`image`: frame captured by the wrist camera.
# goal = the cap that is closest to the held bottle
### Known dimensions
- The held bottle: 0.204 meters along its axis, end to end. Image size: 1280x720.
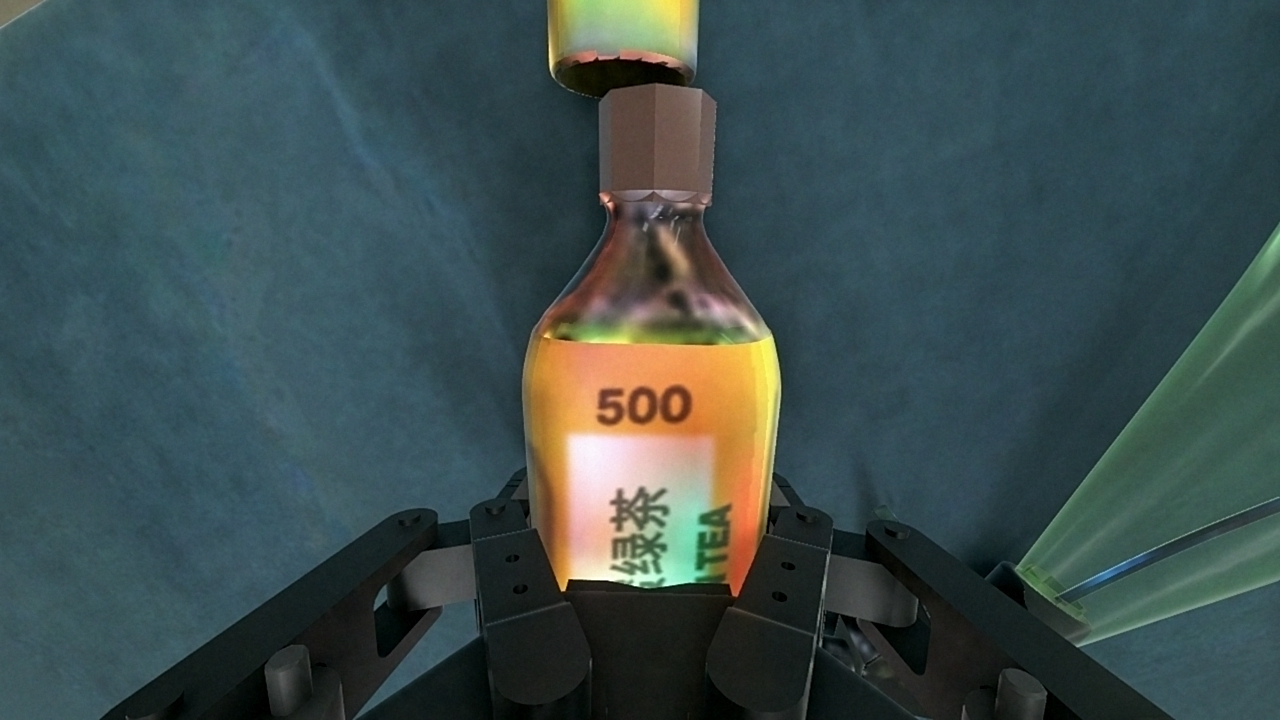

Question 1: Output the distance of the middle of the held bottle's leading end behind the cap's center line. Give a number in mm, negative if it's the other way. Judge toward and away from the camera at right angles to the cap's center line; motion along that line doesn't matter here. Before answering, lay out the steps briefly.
Leading end at (657, 102), cap at (623, 82)
Gap along the axis ≈ 3.5 mm
Pushed straight in, it lands at (657, 85)
Its miss has a component of 2.9 px away from the viewer
Scale that way ≈ 1.38 px/mm
Offset = 2.9 / 1.38 = 2.1 mm
So: 2.1
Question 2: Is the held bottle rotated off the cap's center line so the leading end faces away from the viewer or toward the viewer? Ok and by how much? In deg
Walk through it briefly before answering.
If it were straight, the held bottle would be seen about 76° from end-on
It's seen about 76° from end-on
Its back end leans 76 - 76 = 0°
So: 0°
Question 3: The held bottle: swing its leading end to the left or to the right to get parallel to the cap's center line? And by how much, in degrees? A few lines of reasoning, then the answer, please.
Leading end at (657, 102)
50 mm back along its center line: (652, 312)
If it were straight, that would be at (651, 312)
The difference has a component of 0.9 px to the right
At about 3.74 px/mm, that's 0.9 / 3.74 = 0.2 mm
Its back end leans asin(0.2 / 50) = 0° that way
So: 0°
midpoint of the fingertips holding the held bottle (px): (649, 484)
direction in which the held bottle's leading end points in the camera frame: [0.01, -0.96, -0.27]
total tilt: 1°
